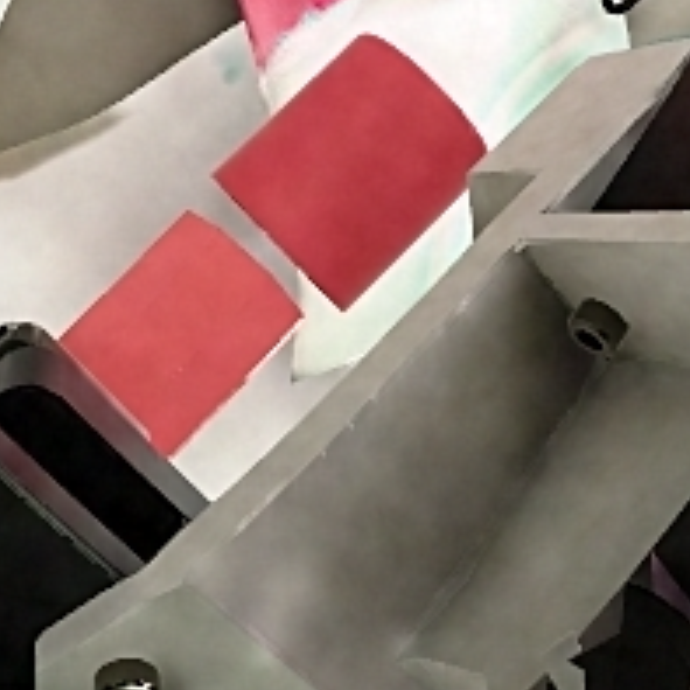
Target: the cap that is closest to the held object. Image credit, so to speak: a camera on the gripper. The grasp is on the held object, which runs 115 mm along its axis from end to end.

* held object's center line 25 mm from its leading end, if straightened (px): (137, 368)
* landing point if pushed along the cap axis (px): (273, 241)
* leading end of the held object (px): (244, 268)
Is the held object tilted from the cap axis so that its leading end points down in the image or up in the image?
up
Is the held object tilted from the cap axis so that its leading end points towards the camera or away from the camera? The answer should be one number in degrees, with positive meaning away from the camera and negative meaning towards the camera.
+11
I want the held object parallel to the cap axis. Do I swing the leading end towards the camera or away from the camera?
towards
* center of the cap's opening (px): (276, 244)
